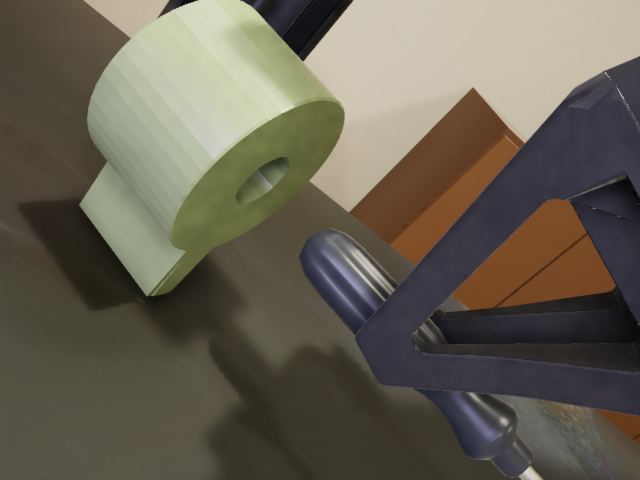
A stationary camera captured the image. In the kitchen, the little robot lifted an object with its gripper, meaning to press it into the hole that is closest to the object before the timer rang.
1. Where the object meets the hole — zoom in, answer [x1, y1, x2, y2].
[170, 100, 390, 320]
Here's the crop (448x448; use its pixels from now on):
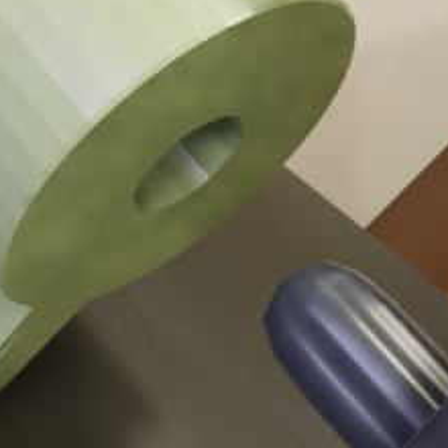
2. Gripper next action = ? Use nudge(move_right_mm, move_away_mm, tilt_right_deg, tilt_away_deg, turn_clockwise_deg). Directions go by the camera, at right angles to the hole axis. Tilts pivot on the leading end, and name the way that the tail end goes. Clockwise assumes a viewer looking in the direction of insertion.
nudge(0.1, -5.3, -2, -4, 0)
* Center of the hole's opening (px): (189, 165)
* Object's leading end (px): (286, 281)
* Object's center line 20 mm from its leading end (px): (387, 391)
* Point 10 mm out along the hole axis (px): (235, 220)
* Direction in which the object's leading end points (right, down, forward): [-0.67, -0.73, 0.13]
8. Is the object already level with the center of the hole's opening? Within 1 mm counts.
No
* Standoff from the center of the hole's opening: 1.96 cm
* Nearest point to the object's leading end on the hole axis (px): (280, 273)
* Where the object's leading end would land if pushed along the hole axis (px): (197, 176)
